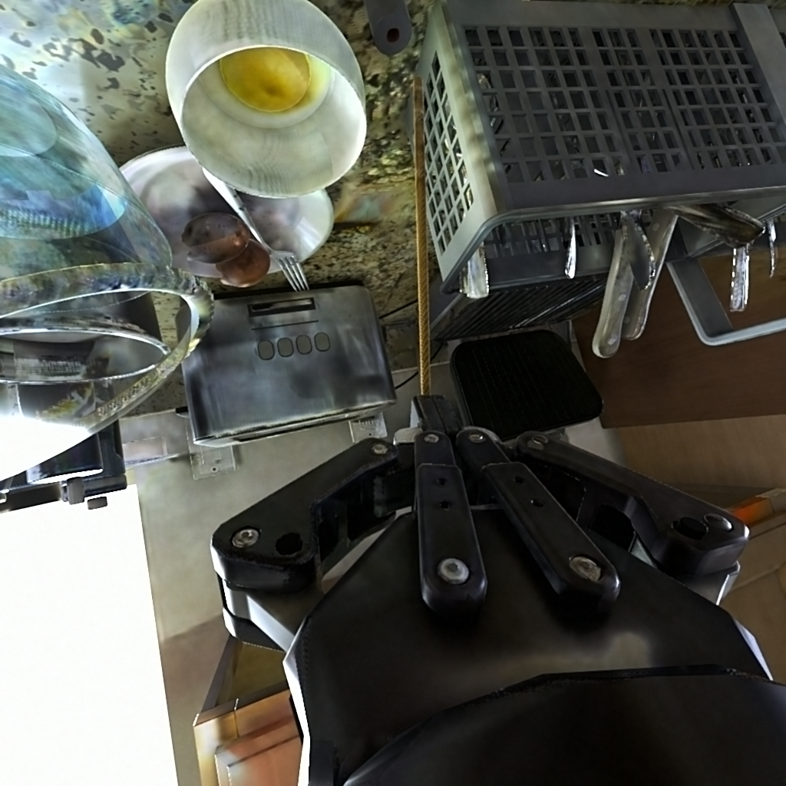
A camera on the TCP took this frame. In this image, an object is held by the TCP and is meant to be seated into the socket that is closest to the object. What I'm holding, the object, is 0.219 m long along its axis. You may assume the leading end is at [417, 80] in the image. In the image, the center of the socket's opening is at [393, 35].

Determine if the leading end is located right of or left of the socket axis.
right
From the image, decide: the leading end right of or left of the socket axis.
right
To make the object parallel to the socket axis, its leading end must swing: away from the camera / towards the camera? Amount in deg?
towards, 5.4 degrees
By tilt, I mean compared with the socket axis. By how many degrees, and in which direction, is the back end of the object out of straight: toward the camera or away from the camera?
5.4°, toward the camera
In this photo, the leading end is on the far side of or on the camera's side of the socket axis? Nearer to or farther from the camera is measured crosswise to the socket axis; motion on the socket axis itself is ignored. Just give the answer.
far side
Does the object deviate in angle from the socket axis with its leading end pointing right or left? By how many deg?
right, 11.1 degrees
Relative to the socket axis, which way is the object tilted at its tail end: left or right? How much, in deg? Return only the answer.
left, 11.1 degrees
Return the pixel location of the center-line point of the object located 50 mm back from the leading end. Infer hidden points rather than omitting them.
[420, 161]
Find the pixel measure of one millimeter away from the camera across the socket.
1.9
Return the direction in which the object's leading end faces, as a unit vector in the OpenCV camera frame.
[-0.01, -0.99, 0.16]
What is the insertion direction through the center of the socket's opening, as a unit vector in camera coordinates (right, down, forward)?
[-0.22, -0.97, 0.12]
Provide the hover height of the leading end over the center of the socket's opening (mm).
20.7 mm
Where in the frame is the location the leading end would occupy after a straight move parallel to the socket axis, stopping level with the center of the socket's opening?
[409, 47]
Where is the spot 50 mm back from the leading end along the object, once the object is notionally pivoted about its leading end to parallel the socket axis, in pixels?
[439, 162]
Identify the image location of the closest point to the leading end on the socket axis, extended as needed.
[401, 68]
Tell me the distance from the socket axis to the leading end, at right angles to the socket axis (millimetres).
12.2 mm
